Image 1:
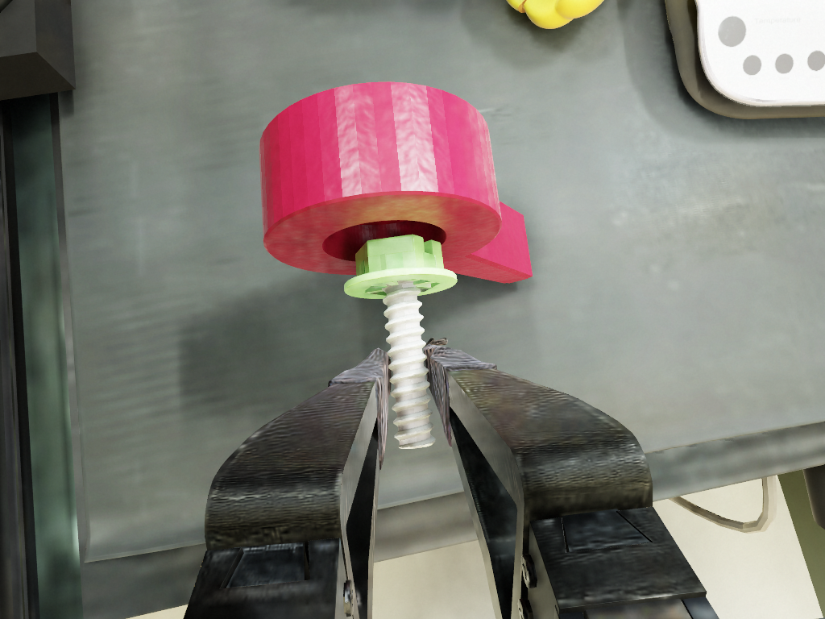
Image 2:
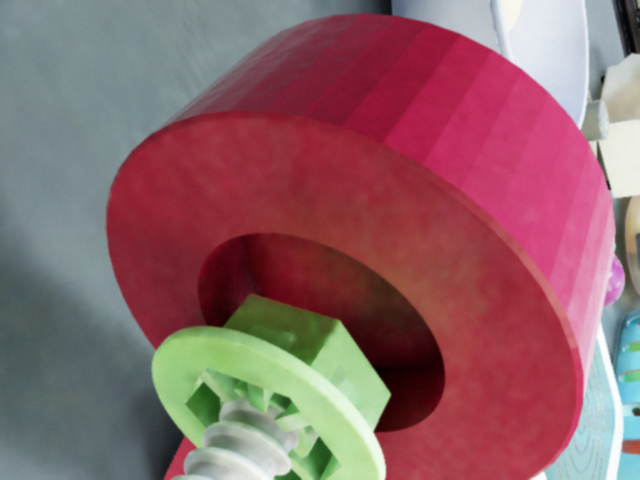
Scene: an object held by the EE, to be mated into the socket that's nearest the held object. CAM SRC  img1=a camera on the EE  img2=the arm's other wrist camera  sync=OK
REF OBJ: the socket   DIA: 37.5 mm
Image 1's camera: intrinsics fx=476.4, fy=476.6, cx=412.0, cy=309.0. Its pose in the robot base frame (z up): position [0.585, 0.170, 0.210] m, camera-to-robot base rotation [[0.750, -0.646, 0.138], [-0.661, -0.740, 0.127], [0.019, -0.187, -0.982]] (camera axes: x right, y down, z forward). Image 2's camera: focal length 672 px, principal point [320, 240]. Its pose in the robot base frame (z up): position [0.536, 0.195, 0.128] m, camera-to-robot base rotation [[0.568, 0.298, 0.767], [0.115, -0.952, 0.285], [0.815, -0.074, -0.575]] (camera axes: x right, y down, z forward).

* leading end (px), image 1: [397, 247]
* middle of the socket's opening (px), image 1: [385, 243]
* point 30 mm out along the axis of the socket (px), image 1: [394, 341]
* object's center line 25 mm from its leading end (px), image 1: [404, 327]
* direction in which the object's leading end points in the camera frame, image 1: [-0.09, -0.98, 0.15]
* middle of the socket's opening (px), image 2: [313, 341]
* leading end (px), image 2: [304, 362]
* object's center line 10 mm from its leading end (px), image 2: [269, 416]
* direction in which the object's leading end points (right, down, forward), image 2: [0.45, -0.60, 0.66]
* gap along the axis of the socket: 0.6 mm
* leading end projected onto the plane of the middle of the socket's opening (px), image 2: [306, 359]
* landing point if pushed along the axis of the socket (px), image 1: [397, 245]
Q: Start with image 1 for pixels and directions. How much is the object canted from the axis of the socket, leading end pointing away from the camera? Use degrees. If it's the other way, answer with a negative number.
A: -1.8
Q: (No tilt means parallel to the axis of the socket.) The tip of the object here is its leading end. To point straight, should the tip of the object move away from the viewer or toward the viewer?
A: away
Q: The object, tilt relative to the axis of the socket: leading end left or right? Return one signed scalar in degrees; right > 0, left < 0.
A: +0.4
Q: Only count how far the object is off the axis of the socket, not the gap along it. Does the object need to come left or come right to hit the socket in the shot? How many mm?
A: Left, 3.6 mm
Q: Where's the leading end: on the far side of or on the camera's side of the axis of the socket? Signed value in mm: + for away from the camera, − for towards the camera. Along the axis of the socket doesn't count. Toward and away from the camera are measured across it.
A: +3.1
